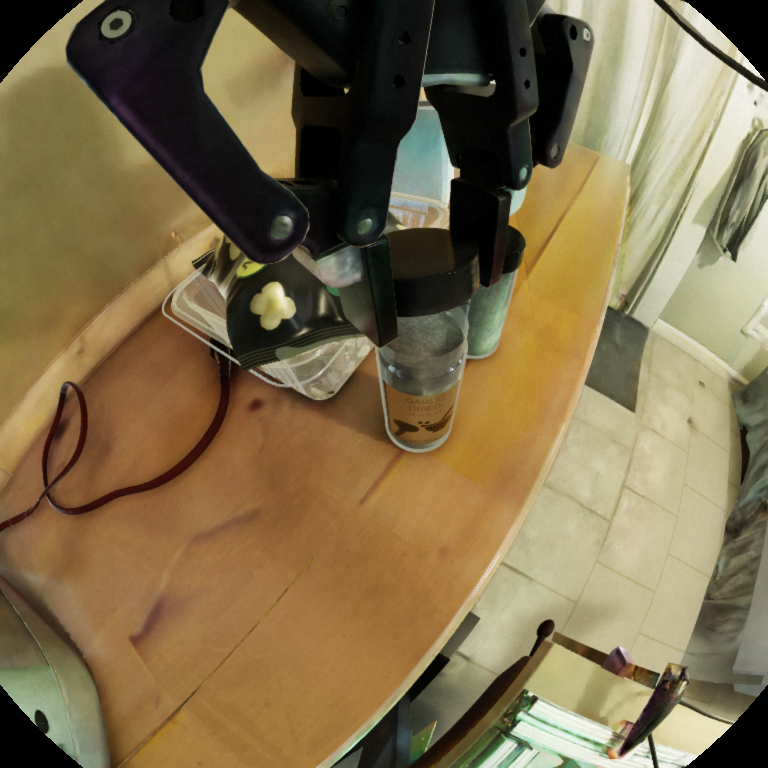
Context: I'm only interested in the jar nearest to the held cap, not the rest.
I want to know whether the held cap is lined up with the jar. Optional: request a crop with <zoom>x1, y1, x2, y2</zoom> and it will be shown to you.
<zoom>270, 160, 540, 430</zoom>
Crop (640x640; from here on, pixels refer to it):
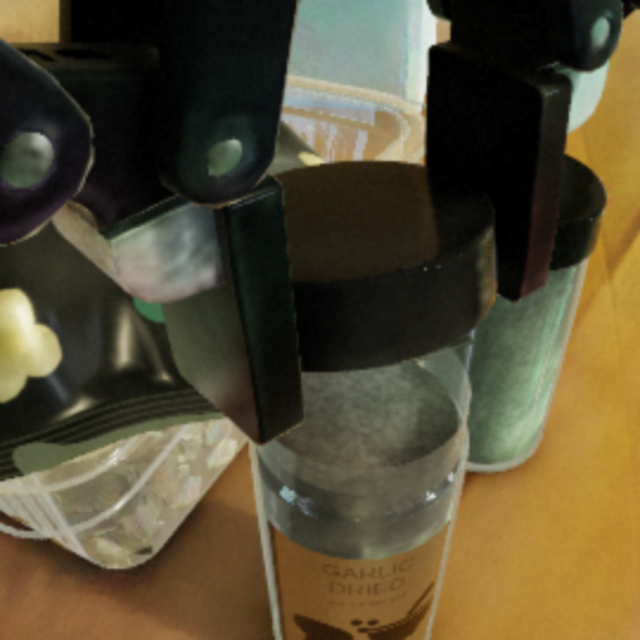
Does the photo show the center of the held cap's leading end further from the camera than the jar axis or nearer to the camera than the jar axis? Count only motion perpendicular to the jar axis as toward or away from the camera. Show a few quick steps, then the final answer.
Lower end at [346, 289], jar at [359, 416]
Gap along the axis ≈ 33.4 mm
Pushed straight on, it lands at [346, 435]
Its miss has a component of 20.2 px nearer to the camera
Scale that way ≈ 4.04 px/mm
Offset = 20.2 / 4.04 = 5.0 mm
=> nearer
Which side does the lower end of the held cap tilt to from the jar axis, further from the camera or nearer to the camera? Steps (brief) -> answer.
If it were straight, the held cap would be seen about 52° from end-on
It's seen about 61° from end-on
Its top leans 61 - 52 = 9° further from the camera, so its lower end points nearer to the camera
=> nearer
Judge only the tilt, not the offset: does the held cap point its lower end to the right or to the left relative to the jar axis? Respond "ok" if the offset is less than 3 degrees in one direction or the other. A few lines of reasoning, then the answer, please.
Lower end at [346, 289]
10 mm back along its center line: [339, 229]
If it were straight, that would be at [346, 234]
The difference has a component of 7.3 px to the left
At about 7.02 px/mm, that's 7.3 / 7.02 = 1.0 mm
Its top leans asin(1.0 / 10) = 6° that way, so its lower end points to the right
=> right
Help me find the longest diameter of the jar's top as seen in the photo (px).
196 px
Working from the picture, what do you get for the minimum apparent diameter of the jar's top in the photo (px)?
144 px
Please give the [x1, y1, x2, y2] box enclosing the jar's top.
[262, 349, 456, 493]
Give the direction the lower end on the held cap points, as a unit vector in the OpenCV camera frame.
[0.16, 0.69, 0.71]
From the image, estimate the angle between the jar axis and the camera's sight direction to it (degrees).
43 degrees
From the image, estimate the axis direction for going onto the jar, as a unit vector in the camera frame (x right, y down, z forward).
[0.07, 0.57, 0.82]
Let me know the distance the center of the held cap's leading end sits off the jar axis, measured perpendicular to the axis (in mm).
5.5 mm
